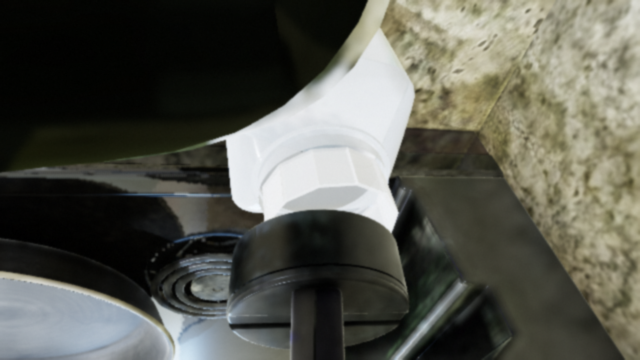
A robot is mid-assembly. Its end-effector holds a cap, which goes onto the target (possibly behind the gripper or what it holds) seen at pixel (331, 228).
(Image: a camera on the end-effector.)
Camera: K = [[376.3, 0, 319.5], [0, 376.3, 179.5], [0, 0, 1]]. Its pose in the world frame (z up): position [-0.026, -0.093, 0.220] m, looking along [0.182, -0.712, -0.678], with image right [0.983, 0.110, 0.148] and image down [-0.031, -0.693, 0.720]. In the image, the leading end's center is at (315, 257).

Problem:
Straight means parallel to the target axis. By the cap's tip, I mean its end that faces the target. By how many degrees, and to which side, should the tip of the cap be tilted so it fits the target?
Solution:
5° to the left

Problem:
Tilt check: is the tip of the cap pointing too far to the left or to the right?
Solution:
right

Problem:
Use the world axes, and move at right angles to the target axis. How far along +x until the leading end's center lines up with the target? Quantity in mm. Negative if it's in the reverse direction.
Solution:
7.5

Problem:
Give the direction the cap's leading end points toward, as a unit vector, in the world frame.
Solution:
[0.08, 0.04, -1.00]

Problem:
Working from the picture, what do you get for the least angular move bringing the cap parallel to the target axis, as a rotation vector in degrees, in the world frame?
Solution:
[-2, 5, 0]

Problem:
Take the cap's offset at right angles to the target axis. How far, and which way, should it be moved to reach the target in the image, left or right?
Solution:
7.5 mm right

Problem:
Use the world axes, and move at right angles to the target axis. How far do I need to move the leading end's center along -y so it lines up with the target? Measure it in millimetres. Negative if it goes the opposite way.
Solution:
-0.9
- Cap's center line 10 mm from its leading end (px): (317, 284)
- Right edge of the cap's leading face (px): (397, 248)
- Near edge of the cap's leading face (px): (304, 208)
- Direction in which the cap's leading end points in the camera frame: [-0.06, -0.75, 0.66]
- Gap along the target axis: 11.0 mm
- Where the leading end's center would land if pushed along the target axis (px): (311, 231)
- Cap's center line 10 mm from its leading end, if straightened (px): (319, 284)
